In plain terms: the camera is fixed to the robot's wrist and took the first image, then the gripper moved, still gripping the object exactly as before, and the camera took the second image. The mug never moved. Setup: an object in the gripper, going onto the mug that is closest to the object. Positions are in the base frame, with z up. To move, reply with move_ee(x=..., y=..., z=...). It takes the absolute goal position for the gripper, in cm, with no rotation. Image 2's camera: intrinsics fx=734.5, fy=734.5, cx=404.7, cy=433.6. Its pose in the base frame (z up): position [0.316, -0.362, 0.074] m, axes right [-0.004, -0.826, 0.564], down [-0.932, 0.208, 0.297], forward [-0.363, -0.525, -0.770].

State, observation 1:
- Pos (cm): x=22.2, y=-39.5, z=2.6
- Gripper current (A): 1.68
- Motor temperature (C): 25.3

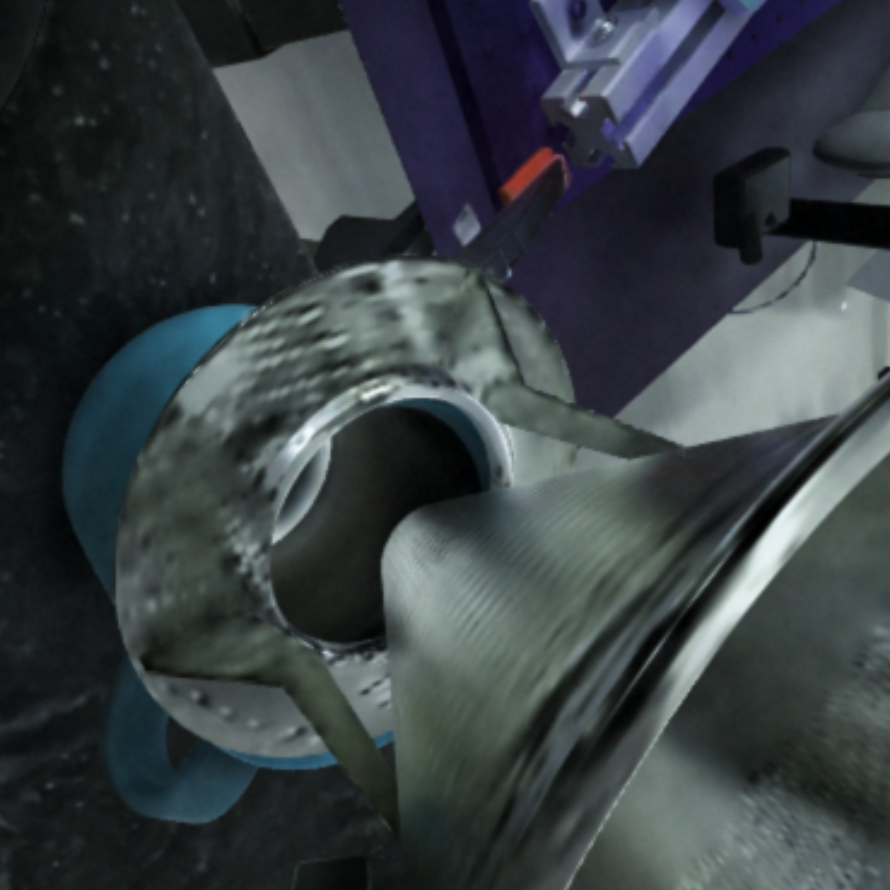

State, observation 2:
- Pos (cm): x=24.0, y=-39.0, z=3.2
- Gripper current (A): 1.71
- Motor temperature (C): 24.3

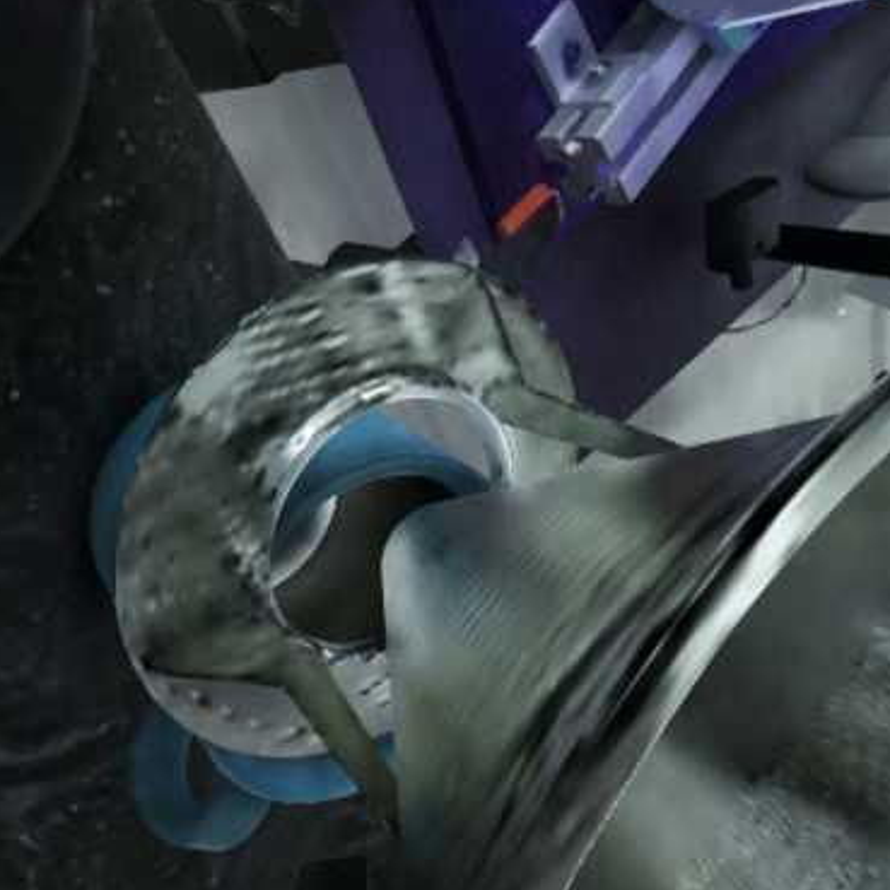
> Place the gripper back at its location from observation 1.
move_ee(x=22.2, y=-39.5, z=2.6)
